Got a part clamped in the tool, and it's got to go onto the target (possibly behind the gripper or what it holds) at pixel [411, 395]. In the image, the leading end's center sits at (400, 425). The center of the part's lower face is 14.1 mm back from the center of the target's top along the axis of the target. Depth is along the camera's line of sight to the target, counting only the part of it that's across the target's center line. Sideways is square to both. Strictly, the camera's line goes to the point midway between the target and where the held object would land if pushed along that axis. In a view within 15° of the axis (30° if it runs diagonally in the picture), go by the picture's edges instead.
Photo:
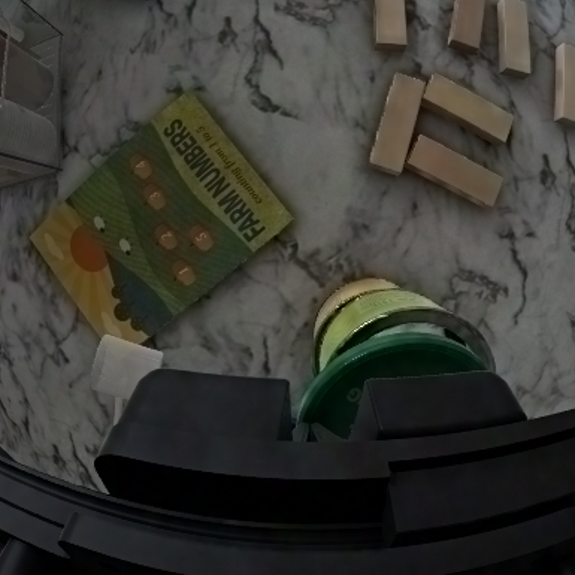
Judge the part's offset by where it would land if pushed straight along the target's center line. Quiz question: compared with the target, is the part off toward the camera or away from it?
Away from it
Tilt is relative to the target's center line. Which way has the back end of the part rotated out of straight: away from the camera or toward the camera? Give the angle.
Away from the camera, 3°
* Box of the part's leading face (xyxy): [296, 331, 494, 499]
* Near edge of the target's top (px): (374, 317)
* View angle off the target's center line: 27 degrees
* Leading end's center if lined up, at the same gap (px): (418, 408)
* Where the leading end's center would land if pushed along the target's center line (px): (394, 412)
